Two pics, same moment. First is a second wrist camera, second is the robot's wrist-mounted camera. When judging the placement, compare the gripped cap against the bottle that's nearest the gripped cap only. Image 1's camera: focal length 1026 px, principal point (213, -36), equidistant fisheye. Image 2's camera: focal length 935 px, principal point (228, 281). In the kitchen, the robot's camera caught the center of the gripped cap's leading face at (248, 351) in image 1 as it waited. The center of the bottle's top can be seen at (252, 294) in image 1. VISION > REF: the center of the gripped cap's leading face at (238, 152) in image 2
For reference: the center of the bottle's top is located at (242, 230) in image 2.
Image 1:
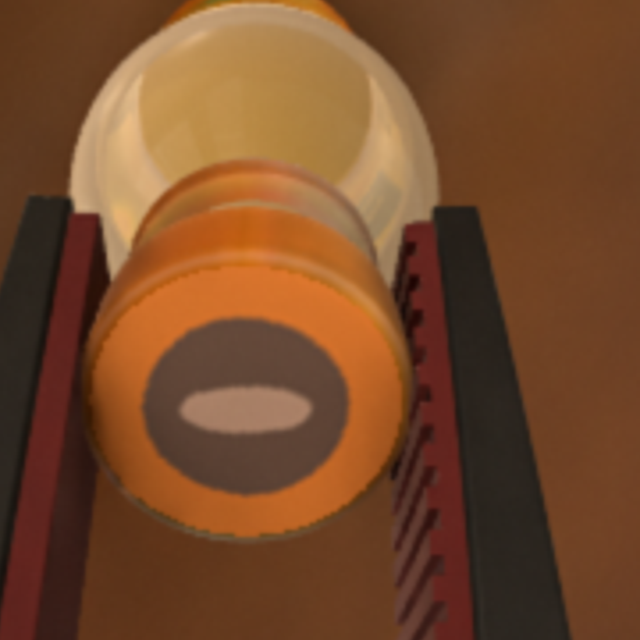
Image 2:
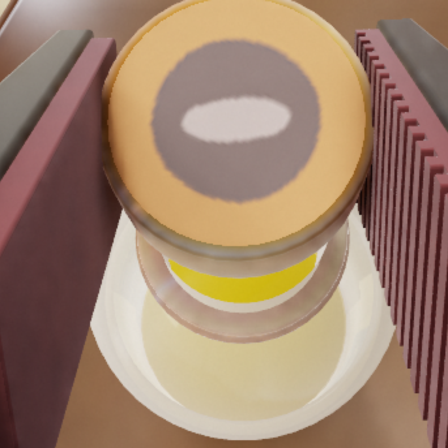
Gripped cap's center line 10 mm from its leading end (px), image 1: (246, 392)
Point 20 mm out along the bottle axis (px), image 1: (252, 354)
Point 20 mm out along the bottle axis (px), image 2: (242, 200)
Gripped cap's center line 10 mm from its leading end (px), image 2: (236, 129)
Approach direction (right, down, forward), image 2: [0.02, 0.15, 0.99]
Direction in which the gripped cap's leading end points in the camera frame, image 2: [0.03, 0.13, 0.99]
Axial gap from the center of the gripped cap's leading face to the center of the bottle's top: 0.0288 m
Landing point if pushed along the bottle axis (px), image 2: (238, 203)
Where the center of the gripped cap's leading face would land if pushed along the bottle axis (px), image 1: (250, 264)
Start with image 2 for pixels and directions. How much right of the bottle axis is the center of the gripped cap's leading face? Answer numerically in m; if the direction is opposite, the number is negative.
-0.0005
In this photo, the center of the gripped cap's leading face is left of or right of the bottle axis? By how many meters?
Left, 0.0005 m
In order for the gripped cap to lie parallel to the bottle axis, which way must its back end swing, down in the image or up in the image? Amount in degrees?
Up, 1 deg
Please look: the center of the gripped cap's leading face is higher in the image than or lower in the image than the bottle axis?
Higher
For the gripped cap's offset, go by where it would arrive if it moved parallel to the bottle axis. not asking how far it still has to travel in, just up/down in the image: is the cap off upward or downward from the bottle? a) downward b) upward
b
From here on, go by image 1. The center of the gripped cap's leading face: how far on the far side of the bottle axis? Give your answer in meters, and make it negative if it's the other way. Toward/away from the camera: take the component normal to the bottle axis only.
-0.0043
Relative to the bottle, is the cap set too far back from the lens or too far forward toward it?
Too far forward toward the lens, 4.3 mm.
